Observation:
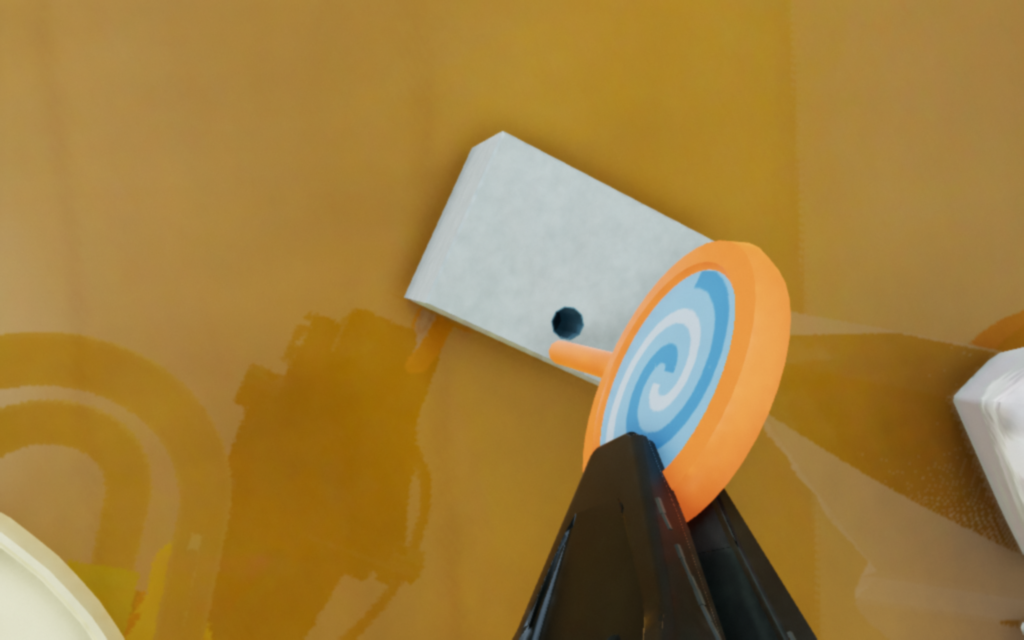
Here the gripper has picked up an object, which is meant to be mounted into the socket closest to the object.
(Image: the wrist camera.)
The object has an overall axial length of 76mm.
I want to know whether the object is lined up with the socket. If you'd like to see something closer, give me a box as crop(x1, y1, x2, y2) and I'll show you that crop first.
crop(470, 250, 610, 390)
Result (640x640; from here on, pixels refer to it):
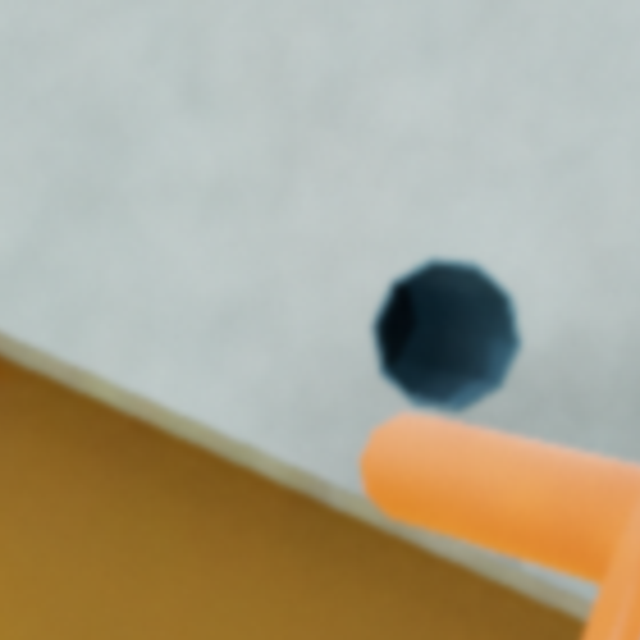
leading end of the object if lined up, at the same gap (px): (518, 349)
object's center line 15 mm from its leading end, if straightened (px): (520, 500)
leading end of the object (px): (403, 464)
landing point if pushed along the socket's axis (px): (337, 444)

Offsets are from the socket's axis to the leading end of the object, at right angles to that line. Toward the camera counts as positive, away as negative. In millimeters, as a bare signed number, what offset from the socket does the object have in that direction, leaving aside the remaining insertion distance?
3.7

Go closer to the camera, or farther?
Farther.
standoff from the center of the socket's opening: 9.8 mm
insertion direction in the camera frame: [-0.25, -0.06, 0.97]
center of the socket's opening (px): (446, 334)
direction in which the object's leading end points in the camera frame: [-0.25, -0.05, 0.97]

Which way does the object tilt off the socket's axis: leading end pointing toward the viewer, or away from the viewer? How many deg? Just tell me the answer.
away, 0.4 deg

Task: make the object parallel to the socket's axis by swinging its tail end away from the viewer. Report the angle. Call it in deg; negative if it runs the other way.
0.4

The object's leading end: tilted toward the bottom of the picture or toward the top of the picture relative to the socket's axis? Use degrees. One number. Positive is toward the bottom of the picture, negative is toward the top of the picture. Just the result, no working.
0.5
